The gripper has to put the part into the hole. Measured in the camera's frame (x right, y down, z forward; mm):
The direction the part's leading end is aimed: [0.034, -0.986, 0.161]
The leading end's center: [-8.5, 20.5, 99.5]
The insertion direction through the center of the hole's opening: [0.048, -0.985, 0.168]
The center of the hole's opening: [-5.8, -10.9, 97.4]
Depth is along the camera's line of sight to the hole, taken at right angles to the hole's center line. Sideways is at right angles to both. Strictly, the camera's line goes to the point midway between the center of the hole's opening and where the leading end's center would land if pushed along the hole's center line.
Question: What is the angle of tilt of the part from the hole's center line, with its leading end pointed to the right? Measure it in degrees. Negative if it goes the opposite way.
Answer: -1
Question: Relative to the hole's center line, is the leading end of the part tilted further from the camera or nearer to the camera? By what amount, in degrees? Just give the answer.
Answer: 0°
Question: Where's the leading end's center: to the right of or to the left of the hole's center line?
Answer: Left
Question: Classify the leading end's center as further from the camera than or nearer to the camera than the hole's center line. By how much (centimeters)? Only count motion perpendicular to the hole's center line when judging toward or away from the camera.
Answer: Further, 0.7 cm
